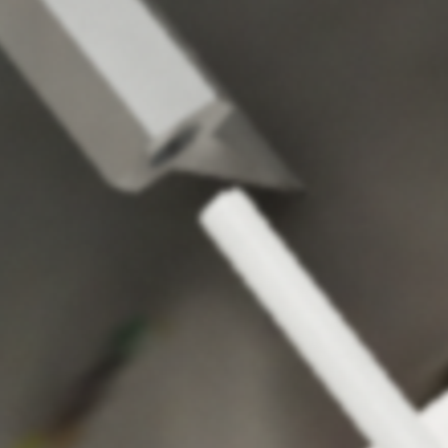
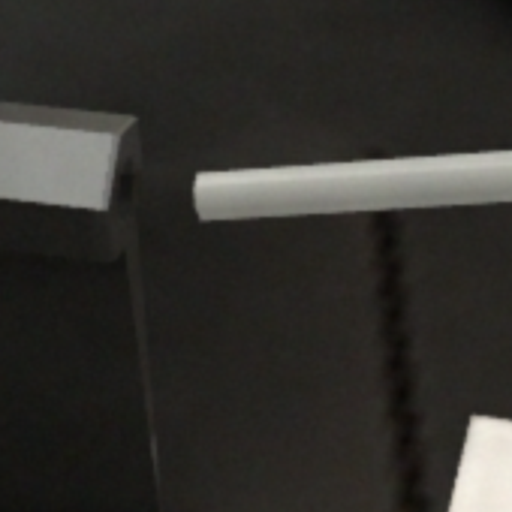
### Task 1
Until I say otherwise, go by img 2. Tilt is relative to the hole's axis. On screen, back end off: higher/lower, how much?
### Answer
Higher, 10°
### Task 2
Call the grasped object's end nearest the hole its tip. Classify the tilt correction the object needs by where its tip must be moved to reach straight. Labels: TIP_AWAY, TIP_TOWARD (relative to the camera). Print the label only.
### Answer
TIP_TOWARD
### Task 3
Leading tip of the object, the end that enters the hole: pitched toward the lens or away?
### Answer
Away
